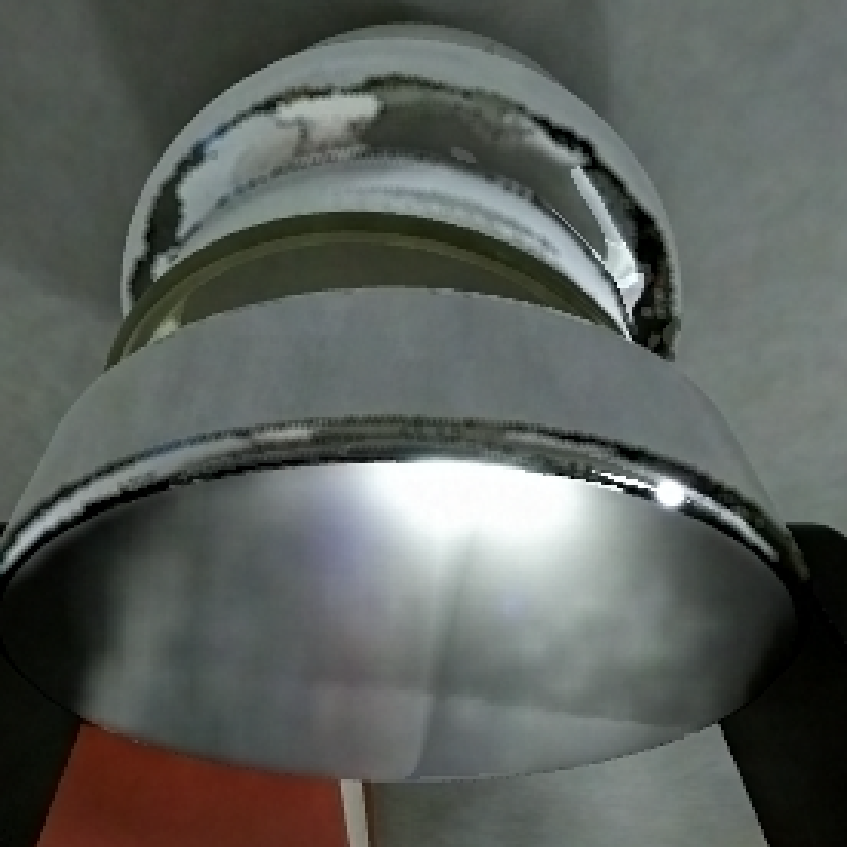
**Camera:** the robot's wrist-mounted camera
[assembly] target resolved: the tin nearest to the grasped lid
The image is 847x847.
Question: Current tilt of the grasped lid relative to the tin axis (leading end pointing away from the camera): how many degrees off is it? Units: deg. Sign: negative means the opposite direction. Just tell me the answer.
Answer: -8

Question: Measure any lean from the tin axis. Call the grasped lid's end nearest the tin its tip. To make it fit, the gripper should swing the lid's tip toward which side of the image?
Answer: Right
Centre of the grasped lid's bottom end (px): x=387, y=549
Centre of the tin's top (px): x=367, y=480
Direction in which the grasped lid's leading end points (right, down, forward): [0.02, -0.67, 0.74]
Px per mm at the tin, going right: 9.1
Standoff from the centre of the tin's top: 8.5 mm
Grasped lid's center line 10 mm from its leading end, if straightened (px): x=377, y=646
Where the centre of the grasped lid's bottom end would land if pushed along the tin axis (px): x=393, y=485
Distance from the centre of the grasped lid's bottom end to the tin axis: 3.0 mm
